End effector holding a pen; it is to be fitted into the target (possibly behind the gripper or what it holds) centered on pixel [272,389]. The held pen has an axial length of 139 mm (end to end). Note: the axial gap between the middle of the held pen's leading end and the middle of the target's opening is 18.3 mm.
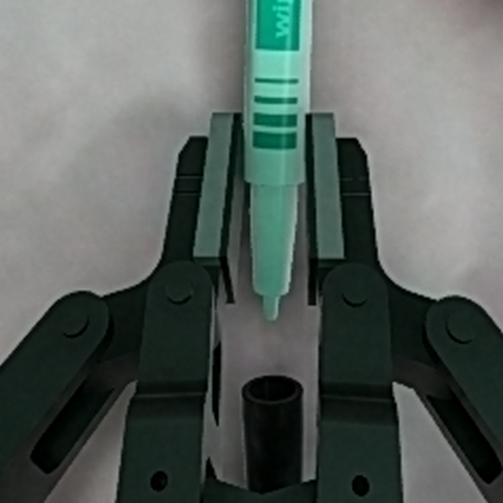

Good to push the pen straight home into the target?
No. Swing the pen's tail end 3 degrees left and 6 degrees to the far side, pivoting on its leading end. Move the pen 1.7 mm to the far side. Then push it straight in.
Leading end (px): (270, 319)
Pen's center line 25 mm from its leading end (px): (273, 223)
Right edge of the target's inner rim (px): (295, 388)
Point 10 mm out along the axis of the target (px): (271, 349)
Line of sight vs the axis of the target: 65 degrees
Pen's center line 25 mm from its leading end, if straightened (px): (268, 221)
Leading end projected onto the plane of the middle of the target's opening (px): (272, 392)
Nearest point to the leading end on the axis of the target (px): (270, 316)
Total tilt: 7 degrees
